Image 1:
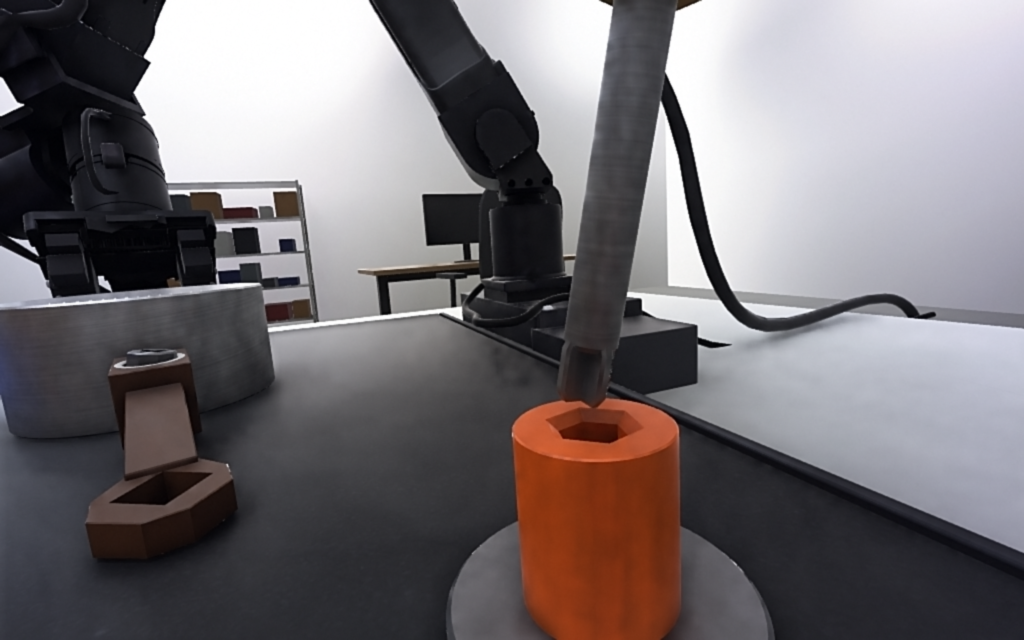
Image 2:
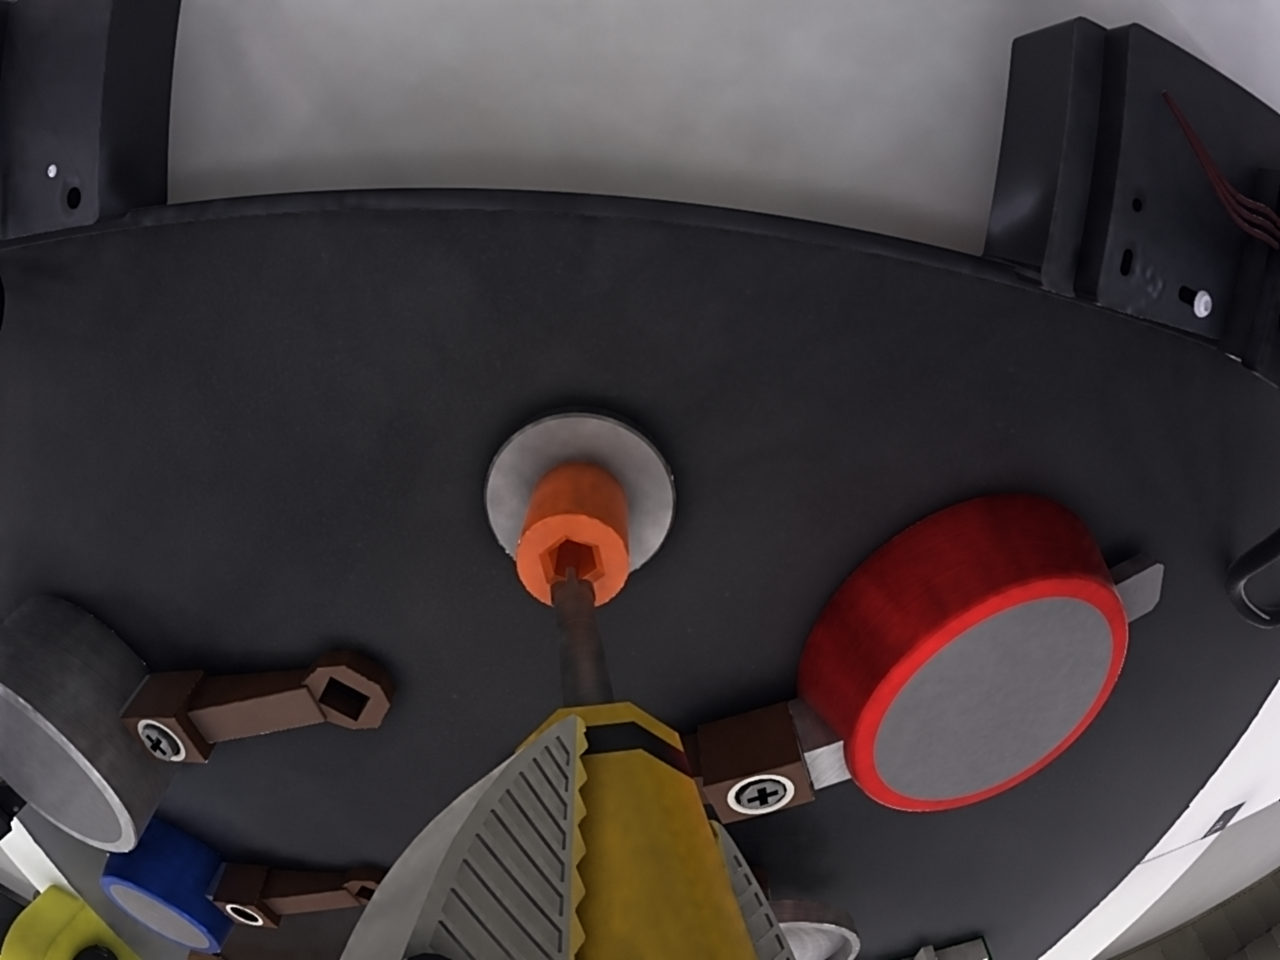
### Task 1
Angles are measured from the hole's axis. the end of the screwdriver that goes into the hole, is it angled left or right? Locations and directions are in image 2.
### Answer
left
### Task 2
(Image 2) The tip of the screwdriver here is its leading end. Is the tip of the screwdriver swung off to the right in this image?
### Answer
No.
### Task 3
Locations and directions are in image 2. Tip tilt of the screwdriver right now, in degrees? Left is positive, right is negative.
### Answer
+6°
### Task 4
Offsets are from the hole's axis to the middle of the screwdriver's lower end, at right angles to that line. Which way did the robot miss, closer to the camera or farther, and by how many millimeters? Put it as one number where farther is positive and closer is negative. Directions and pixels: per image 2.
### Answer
+2.1 mm
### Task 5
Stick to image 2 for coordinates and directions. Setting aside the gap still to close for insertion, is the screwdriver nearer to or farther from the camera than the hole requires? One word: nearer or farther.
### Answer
farther
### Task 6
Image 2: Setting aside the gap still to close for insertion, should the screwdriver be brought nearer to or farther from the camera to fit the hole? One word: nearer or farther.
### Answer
nearer
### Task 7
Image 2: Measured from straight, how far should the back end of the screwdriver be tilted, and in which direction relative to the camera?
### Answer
9°, away from the camera
